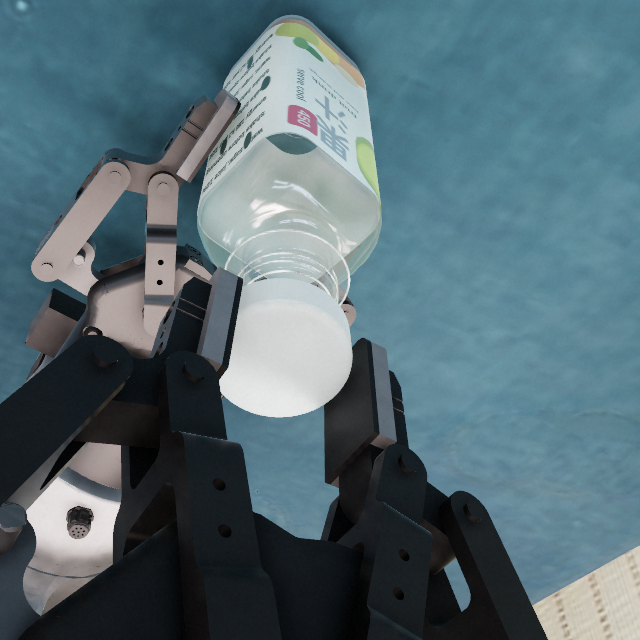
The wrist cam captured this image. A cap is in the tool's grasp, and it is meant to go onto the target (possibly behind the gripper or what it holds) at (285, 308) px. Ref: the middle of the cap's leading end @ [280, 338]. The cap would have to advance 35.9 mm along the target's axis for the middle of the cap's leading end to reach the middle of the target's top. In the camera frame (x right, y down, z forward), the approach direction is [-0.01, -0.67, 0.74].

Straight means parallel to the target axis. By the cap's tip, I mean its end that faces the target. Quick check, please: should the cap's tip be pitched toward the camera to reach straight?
Yes
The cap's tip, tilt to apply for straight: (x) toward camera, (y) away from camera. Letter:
x
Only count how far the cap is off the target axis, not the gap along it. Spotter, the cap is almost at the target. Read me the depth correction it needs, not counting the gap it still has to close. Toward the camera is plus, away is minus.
-20 mm
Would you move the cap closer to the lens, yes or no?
No
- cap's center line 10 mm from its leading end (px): [280, 359]
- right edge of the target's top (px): [334, 310]
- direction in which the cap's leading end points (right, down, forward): [-0.06, -0.54, 0.84]
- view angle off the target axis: 41°
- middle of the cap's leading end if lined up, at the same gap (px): [282, 387]
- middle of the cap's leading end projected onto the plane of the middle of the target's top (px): [284, 260]
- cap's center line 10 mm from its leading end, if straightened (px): [278, 364]
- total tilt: 10°
